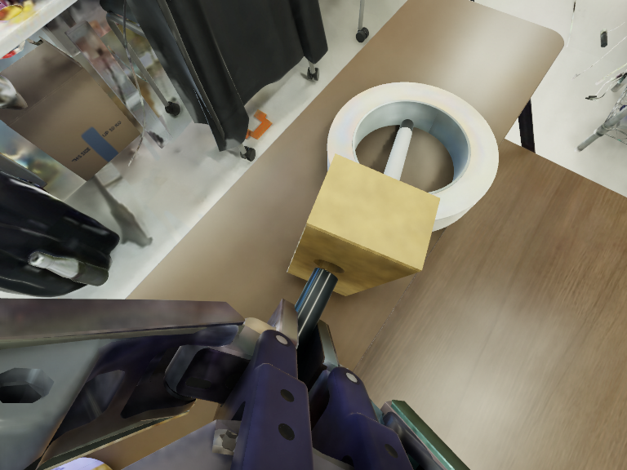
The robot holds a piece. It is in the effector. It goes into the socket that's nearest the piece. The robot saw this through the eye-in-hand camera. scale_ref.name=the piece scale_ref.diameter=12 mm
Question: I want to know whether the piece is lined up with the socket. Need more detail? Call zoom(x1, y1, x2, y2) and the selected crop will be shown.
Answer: zoom(270, 240, 380, 350)
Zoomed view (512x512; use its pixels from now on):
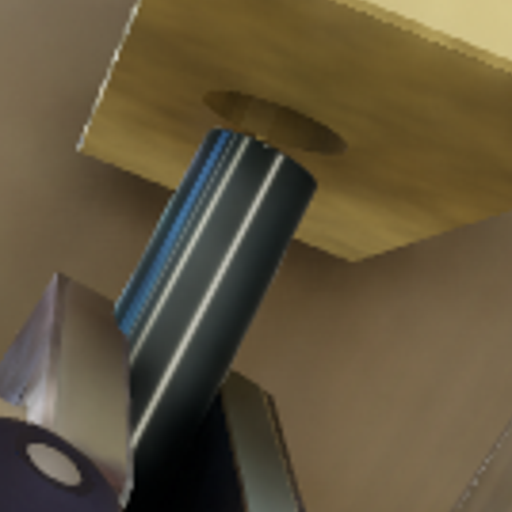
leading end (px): (262, 158)
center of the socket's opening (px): (274, 123)
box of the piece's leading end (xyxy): [207, 126, 318, 188]
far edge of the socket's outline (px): (268, 139)
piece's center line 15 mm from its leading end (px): (192, 297)
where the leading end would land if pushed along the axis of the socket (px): (275, 123)

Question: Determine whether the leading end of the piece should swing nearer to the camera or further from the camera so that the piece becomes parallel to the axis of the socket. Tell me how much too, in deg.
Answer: 1.9° nearer

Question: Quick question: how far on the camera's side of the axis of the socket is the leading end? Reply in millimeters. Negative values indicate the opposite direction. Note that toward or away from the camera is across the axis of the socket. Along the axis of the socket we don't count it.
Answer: 0.1

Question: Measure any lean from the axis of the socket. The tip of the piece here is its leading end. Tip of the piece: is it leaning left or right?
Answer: Right.

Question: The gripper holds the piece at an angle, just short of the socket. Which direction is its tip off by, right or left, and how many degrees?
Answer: Right, 6.2 degrees
